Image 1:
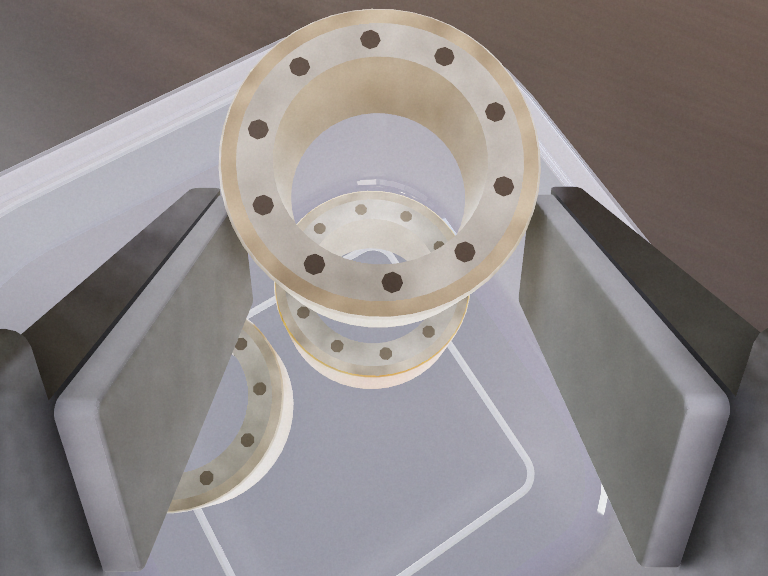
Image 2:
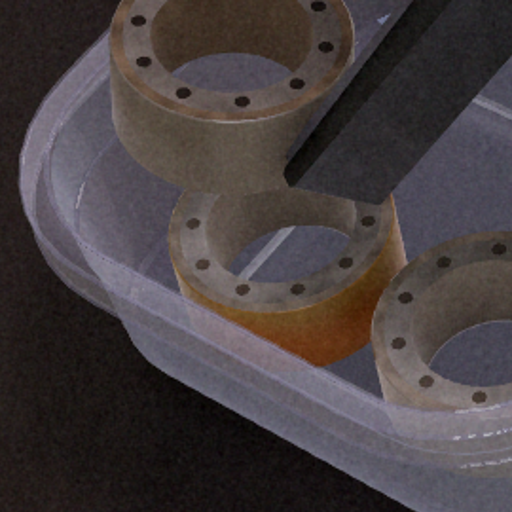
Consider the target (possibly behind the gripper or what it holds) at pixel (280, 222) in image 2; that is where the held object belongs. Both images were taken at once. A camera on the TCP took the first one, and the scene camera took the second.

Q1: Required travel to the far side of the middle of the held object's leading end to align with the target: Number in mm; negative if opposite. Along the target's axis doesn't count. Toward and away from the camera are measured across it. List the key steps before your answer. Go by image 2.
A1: Image 2: leading end at [232, 109], target at [280, 222]
Image 1: leading end at [378, 196], target at [372, 278]
Let g be the gap along the axis, d the offset away from image 2's camera, and s the offset to the right in image 2
s ≈ -3.0 mm
In image 2 it looks 20.8 mm out along the axis: 0.65 g + 0.76 d = 20.8
In image 1 it looks 0.0 mm across the axis (right is positive): 1.0 d - 0.08 s = 0.0
Solving: g = 32.3 mm, d = -0.2 mm
So: +0.2

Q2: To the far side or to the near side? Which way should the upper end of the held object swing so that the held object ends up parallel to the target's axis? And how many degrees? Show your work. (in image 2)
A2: Leading end at [232, 109]
10 mm back along its center line: [231, 67]
If it were straight, that would be at [221, 70]
The difference has a component of 0.6 px to the far side
At about 4.32 px/mm, that's 0.6 / 4.32 = 0.1 mm
Its upper end leans asin(0.1 / 10) = 1° that way, so its leading end points to the near side
So: 1° to the near side

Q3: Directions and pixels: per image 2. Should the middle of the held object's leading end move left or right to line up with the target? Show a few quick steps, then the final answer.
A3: Leading end at [232, 109], target at [280, 222]
Gap along the axis ≈ 32.3 mm
Pushed straight on, it lands at [264, 227]
Its miss has a component of 16.6 px left
Scale that way ≈ 5.62 px/mm
Offset = 16.6 / 5.62 = 3.0 mm
So: right

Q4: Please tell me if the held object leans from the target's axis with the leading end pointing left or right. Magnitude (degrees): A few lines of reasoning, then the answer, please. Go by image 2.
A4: Leading end at [232, 109]
10 mm back along its center line: [231, 67]
If it were straight, that would be at [221, 70]
The difference has a component of 10.7 px right
At about 5.96 px/mm, that's 10.7 / 5.96 = 1.8 mm
Its upper end leans asin(1.8 / 10) = 10° that way, so its leading end points left
So: 10° left
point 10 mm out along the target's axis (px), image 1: [374, 262]
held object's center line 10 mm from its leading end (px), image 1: [379, 176]
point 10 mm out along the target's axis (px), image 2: [270, 186]
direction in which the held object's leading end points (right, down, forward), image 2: [0.03, 0.66, 0.75]
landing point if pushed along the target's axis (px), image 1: [373, 265]
